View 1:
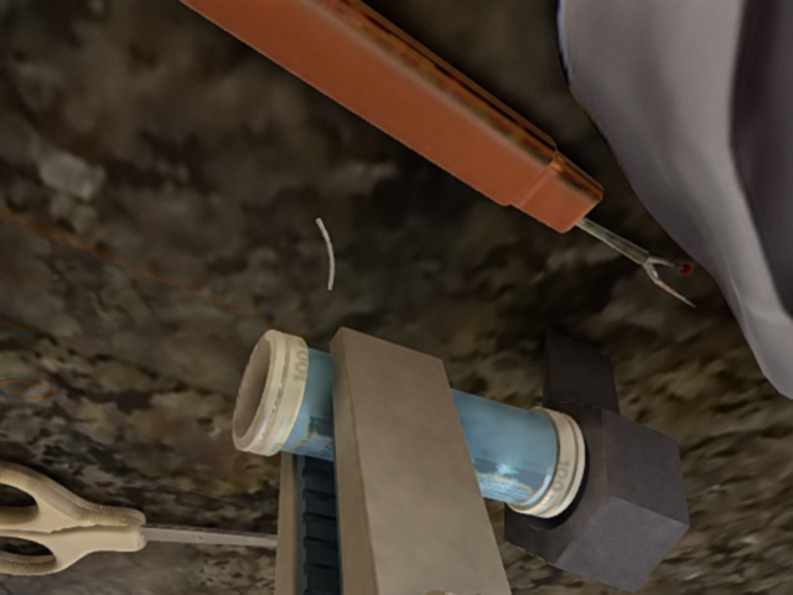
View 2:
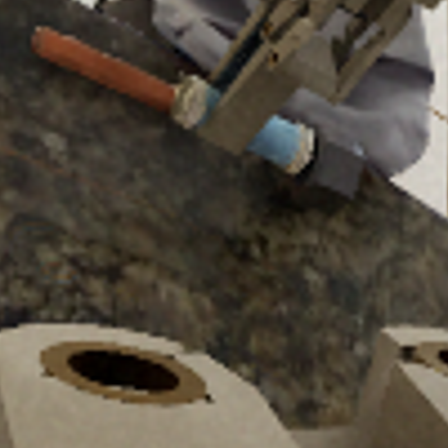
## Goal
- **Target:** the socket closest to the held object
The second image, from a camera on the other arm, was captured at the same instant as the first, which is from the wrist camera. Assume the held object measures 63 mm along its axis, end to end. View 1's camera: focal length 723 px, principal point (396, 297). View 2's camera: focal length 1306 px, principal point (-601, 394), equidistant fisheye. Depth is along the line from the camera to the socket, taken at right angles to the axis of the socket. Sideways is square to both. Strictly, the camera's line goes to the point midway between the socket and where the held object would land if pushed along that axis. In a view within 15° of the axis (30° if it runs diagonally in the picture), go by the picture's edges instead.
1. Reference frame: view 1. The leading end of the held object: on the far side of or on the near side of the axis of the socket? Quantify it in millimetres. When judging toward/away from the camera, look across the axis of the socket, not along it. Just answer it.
near side, 2.9 mm
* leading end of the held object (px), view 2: (300, 151)
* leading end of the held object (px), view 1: (551, 465)
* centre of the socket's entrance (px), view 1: (550, 476)
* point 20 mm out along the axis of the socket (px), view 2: (266, 143)
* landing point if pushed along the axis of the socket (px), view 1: (562, 469)
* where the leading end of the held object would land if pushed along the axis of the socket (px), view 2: (305, 153)
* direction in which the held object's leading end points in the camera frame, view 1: [0.89, 0.29, 0.36]
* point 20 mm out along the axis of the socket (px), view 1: (468, 444)
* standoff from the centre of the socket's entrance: 2.7 mm

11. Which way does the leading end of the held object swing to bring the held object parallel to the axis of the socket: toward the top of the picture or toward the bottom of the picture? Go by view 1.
down

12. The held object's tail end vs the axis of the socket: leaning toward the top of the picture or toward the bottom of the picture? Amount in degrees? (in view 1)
down, 6°
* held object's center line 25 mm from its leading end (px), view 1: (440, 436)
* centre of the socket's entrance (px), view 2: (305, 160)

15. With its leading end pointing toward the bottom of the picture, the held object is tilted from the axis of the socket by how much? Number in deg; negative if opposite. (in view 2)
1
